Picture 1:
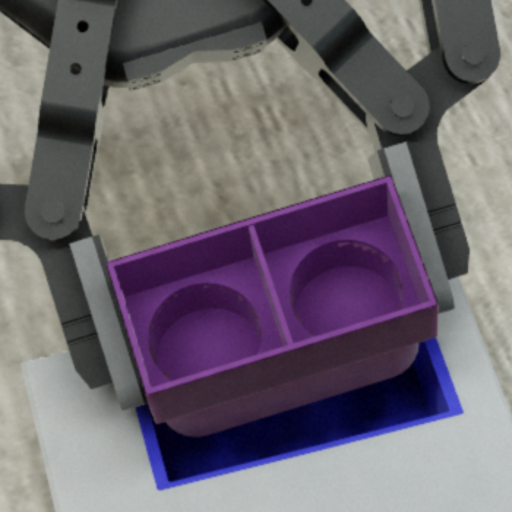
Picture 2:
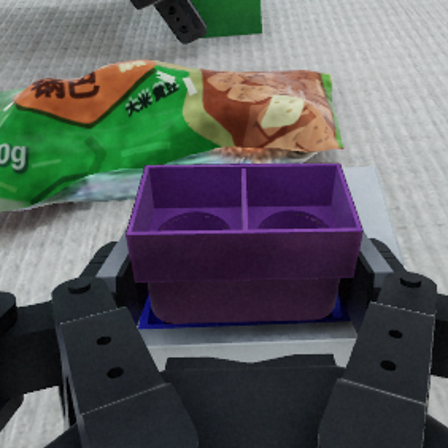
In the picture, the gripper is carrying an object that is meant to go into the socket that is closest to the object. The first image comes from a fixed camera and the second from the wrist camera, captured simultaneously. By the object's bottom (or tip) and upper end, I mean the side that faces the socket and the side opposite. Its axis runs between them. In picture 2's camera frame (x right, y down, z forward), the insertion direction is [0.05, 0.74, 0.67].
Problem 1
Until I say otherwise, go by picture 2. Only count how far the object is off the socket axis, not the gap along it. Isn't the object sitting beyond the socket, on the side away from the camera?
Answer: No
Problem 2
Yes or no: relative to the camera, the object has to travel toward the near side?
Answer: No
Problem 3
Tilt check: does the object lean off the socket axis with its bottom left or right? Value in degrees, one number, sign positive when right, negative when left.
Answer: -5
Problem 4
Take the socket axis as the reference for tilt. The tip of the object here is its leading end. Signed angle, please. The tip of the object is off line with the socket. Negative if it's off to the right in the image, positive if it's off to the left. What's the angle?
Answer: 5°
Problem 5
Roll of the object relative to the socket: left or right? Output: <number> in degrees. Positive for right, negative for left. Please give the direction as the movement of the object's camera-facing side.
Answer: 2
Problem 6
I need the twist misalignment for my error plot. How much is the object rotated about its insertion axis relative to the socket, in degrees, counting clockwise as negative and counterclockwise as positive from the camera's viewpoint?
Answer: 2°
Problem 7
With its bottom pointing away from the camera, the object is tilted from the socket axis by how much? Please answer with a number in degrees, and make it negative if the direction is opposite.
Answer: -10
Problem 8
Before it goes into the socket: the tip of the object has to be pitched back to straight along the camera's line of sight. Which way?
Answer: Away from the lens
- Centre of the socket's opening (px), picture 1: [291, 386]
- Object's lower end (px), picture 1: [281, 350]
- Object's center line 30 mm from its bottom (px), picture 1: [273, 299]
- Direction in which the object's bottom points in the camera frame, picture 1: [0.05, 0.36, 0.93]
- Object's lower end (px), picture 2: [243, 285]
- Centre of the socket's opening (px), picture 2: [244, 275]
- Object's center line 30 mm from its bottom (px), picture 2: [244, 218]
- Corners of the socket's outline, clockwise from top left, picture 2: [160, 240], [328, 232], [342, 317], [147, 325]
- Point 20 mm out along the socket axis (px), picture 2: [240, 243]
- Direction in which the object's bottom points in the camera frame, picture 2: [-0.02, 0.86, 0.52]
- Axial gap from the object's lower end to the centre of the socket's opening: 5.3 mm
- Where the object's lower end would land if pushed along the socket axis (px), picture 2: [244, 292]
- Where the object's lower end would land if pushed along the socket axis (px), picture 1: [282, 362]
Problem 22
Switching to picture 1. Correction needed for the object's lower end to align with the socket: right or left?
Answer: Right
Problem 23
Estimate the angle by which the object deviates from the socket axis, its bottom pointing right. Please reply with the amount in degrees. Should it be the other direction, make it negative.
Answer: 2
